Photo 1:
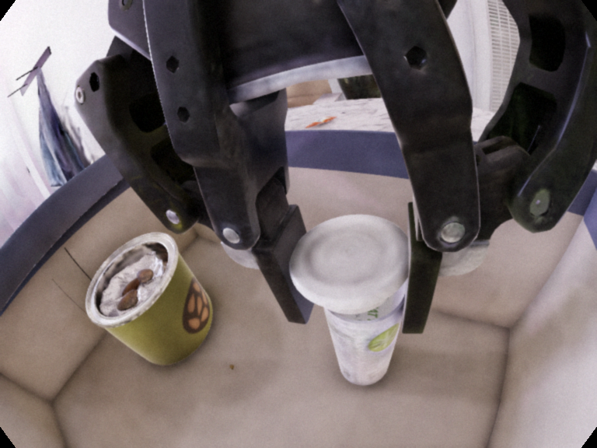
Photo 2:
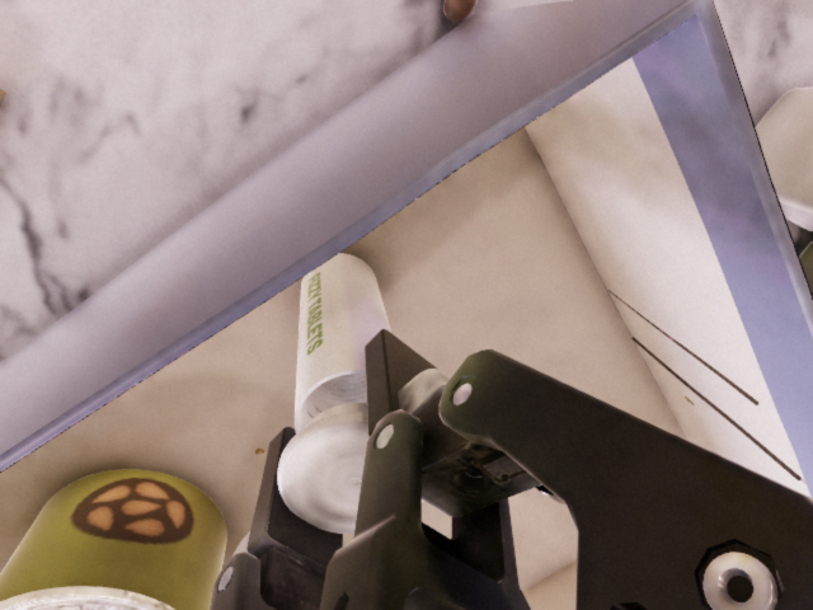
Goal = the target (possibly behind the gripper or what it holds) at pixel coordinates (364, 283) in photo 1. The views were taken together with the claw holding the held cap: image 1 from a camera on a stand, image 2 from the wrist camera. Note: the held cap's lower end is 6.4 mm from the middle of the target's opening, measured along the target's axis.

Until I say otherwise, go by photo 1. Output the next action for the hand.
Tilt the held cap's back end 3° right and 3° closer to the camera, pivoting on its leading end. Shift the held cap 3.1 mm right and 1.6 mm farther from the camera. Then guide it straight in.
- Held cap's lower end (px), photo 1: (353, 276)
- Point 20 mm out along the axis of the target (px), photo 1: (362, 239)
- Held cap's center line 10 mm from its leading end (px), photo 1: (349, 252)
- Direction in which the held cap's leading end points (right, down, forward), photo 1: [0.26, 0.79, 0.56]
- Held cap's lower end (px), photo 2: (355, 448)
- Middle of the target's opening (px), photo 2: (354, 420)
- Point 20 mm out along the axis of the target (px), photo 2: (361, 477)
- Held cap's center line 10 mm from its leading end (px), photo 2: (356, 478)
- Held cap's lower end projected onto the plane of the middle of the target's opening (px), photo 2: (354, 431)
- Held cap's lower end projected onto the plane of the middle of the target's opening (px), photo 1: (354, 288)
